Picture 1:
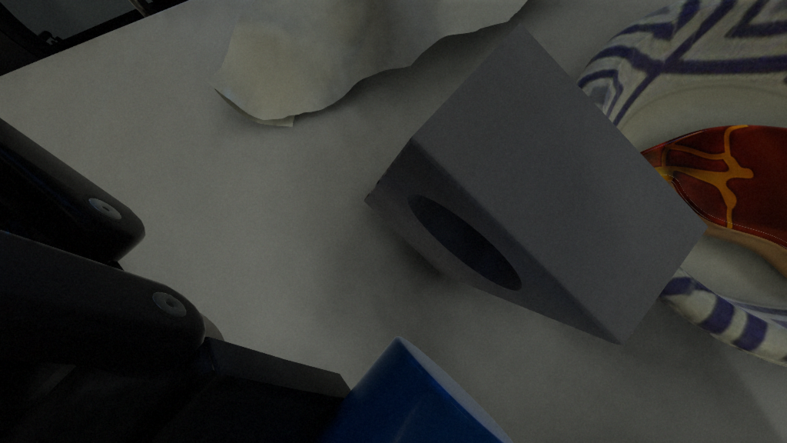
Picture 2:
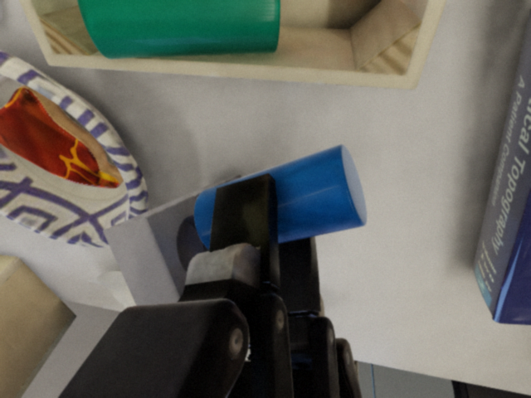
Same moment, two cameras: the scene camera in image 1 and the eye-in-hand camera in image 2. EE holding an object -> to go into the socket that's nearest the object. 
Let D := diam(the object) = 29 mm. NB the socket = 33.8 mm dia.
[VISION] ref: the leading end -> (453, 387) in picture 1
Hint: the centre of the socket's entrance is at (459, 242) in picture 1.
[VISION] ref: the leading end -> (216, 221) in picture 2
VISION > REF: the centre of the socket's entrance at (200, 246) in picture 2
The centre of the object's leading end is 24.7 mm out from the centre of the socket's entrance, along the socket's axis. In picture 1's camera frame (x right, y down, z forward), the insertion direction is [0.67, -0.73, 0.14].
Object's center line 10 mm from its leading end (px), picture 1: (420, 431)
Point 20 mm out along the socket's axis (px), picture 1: (405, 306)
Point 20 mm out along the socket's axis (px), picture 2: (232, 239)
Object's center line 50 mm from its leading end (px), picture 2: (327, 191)
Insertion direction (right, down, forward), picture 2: [-0.88, 0.24, 0.42]
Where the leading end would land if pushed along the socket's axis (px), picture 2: (173, 232)
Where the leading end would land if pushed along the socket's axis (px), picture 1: (531, 289)
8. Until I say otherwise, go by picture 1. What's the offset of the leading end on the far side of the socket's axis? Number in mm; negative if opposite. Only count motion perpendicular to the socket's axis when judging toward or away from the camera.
-7.0
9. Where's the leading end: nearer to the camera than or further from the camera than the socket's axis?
Nearer
